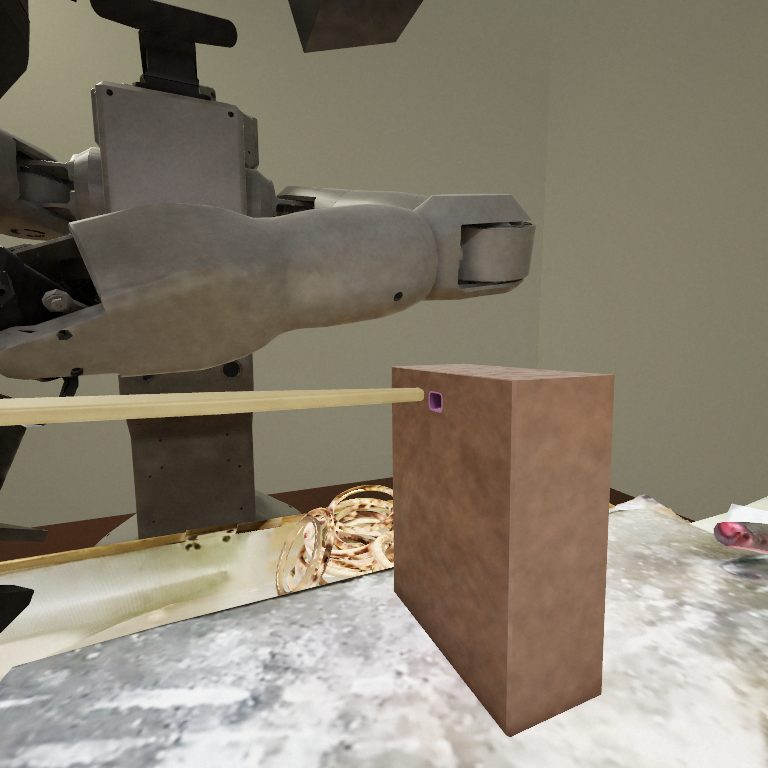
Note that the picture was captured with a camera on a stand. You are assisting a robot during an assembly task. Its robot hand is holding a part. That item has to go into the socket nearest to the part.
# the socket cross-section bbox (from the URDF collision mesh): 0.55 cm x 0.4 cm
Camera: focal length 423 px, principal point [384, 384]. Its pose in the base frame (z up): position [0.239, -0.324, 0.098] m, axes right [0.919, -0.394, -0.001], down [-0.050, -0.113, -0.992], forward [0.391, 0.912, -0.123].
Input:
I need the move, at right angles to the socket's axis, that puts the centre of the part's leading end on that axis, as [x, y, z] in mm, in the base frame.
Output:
[0.0, 3.7, -2.6]
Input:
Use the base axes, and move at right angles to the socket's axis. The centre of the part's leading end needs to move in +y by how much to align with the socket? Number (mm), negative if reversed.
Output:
3.7
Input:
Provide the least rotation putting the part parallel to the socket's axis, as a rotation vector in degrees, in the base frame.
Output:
[0, -1, 0]
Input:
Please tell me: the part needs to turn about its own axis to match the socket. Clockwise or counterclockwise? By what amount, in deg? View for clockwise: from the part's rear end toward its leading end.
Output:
Counterclockwise, 7°
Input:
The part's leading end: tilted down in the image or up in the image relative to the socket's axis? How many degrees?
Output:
Down, 1°
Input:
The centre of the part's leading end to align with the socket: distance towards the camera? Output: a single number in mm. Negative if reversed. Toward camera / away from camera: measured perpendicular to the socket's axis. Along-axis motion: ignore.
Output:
-4.1
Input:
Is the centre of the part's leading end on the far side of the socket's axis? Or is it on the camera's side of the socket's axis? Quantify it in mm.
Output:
Camera's side, 4.1 mm
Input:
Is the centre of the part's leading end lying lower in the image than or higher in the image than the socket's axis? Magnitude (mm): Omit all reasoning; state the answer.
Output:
Higher, 1.9 mm
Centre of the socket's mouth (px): [435, 401]
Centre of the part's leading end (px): [421, 394]
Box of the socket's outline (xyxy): [429, 392, 441, 411]
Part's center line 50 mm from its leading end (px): [172, 404]
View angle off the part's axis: 62°
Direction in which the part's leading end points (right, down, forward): [0.92, -0.03, 0.39]
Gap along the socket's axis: 5.8 mm
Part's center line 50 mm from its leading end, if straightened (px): [172, 410]
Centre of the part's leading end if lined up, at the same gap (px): [413, 403]
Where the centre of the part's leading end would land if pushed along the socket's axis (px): [443, 392]
